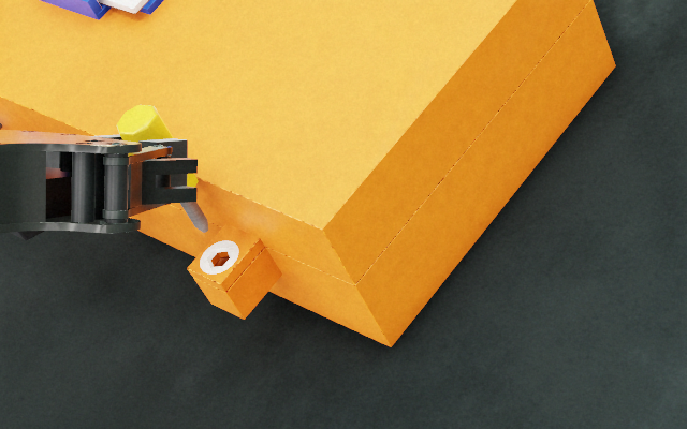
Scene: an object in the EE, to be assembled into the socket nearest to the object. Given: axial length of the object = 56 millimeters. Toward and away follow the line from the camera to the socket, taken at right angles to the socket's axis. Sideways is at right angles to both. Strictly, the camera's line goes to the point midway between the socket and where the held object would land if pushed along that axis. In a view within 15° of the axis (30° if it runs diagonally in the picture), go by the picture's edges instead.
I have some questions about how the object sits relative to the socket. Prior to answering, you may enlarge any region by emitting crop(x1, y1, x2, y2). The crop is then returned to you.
crop(150, 170, 260, 280)
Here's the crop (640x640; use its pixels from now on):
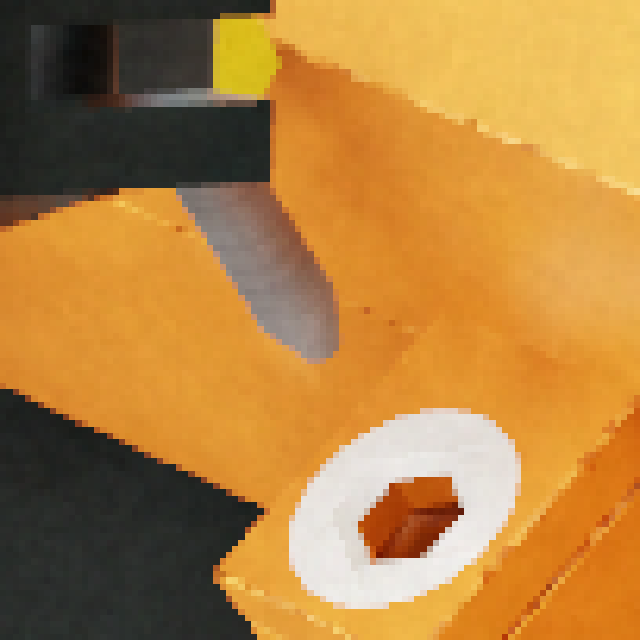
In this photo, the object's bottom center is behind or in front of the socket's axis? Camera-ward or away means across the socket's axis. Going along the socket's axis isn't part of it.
behind
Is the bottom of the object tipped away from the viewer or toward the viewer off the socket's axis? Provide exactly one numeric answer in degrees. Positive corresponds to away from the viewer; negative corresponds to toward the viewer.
-1
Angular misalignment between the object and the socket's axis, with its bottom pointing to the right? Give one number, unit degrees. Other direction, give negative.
-1
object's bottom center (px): (324, 350)
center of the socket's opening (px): (402, 508)
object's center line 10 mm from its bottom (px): (255, 239)
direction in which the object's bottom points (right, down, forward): [0.35, 0.66, 0.66]
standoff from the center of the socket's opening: 7 mm
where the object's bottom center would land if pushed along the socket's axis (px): (373, 424)
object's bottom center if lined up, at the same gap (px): (353, 434)
